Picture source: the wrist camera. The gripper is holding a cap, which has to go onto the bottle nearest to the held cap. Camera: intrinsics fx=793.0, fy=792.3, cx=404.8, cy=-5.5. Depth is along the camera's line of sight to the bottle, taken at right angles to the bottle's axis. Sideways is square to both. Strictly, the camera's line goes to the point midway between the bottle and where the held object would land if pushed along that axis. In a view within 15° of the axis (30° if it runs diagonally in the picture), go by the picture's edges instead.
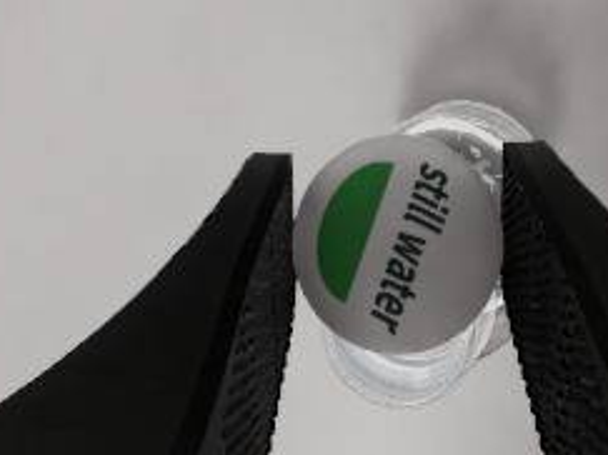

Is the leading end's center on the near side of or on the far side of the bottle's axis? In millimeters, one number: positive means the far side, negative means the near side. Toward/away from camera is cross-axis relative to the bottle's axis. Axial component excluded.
-15.4
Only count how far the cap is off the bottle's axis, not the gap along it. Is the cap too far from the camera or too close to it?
Too close to the camera, by 15.4 mm.
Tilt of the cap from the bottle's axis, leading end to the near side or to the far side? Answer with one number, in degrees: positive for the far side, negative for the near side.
9
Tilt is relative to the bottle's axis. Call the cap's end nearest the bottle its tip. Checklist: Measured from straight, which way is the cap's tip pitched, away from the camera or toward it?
The tip is pitched 9° away from the camera.
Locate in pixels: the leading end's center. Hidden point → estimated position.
(398, 233)
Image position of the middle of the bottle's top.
(396, 330)
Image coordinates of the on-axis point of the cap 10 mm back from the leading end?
(398, 241)
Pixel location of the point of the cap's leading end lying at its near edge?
(446, 146)
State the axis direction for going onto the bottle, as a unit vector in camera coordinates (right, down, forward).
[0.14, 0.09, 0.99]
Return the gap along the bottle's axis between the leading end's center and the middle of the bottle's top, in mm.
6.5 mm
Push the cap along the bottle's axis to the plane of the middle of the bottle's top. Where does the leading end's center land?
(404, 225)
